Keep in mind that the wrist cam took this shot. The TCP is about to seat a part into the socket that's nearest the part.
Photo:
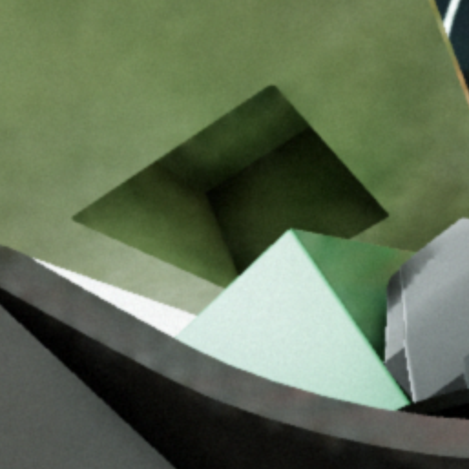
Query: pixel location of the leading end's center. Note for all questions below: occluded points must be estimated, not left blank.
(297, 304)
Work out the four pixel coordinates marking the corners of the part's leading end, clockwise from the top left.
(131, 375), (289, 225), (422, 251), (302, 351)
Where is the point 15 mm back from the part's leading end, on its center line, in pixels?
(360, 399)
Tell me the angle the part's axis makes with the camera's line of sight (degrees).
73°
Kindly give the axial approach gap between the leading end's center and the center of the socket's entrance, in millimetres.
13.9 mm
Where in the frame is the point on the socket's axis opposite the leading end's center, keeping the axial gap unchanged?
(293, 305)
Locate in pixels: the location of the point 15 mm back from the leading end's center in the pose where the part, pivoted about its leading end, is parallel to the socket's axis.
(341, 407)
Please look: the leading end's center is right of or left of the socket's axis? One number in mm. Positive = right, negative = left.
0.5
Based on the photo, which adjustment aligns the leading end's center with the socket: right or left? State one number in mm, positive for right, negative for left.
-0.5
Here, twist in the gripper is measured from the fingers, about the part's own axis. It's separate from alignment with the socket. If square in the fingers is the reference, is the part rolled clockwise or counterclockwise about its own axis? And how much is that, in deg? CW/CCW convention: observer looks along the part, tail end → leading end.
Counterclockwise, 7°
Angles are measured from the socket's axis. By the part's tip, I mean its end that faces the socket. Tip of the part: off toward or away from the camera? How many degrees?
Toward, 5°
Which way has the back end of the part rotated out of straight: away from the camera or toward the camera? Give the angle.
Away from the camera, 5°
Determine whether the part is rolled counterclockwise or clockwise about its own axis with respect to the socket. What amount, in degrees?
Counterclockwise, 10°
